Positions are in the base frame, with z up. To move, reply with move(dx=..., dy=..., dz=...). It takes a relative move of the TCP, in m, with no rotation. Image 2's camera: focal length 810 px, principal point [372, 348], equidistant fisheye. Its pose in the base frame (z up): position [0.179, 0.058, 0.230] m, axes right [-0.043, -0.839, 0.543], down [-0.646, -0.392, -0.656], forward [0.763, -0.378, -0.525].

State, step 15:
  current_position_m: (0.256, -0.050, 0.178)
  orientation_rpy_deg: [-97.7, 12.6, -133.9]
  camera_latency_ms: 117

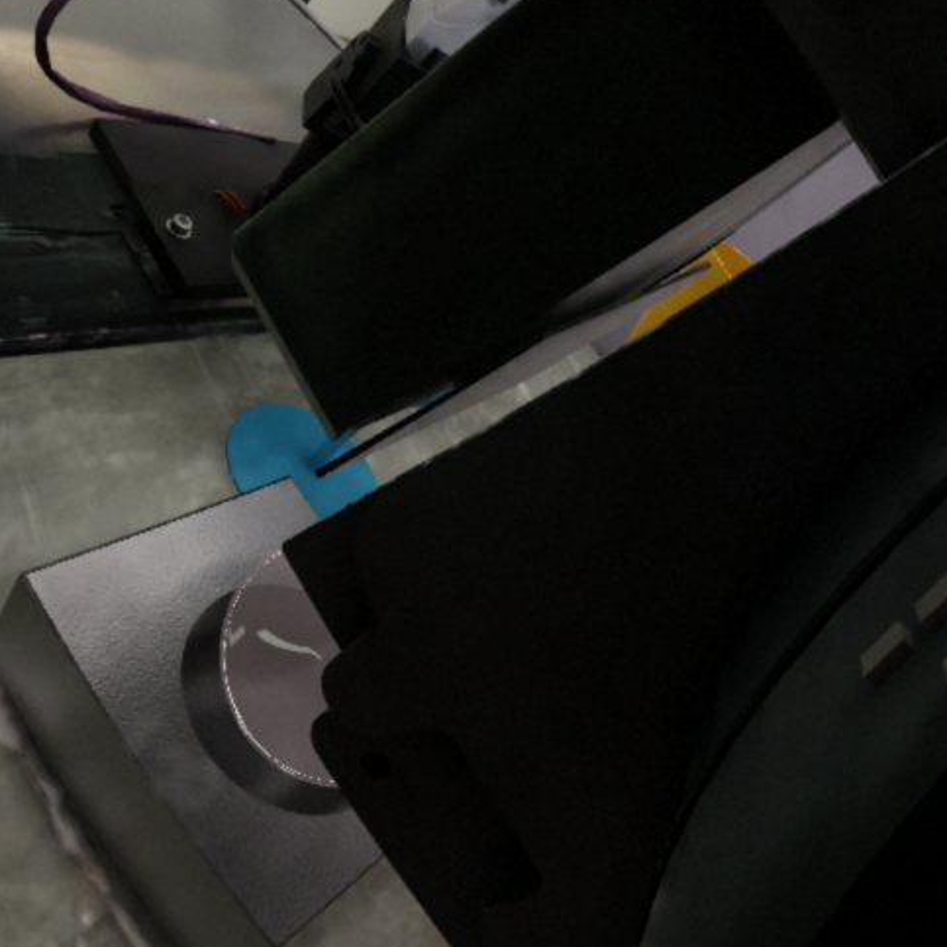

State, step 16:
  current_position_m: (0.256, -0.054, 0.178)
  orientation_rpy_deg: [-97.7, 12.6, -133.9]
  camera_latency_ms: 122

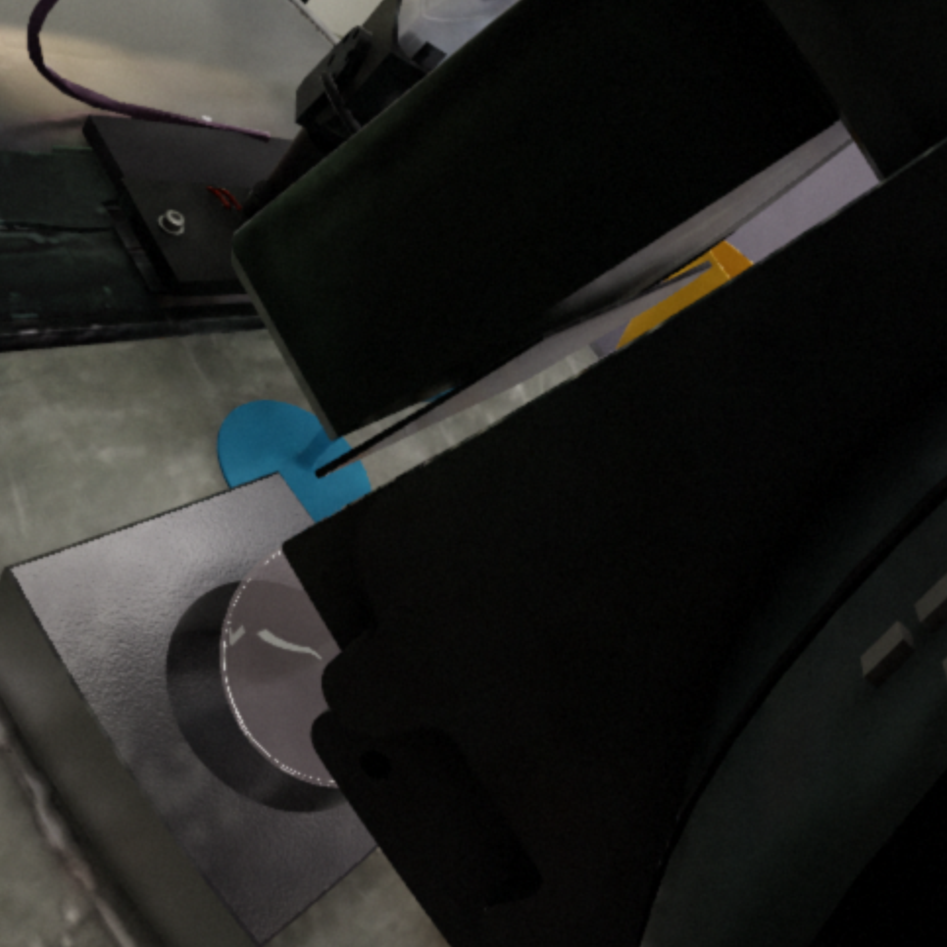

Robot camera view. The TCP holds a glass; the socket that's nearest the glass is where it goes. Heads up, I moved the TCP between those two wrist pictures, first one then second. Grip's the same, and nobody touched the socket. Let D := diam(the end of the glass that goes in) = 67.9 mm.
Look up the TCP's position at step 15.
(0.256, -0.050, 0.178)
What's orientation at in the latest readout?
[-97.7, 12.6, -133.9]
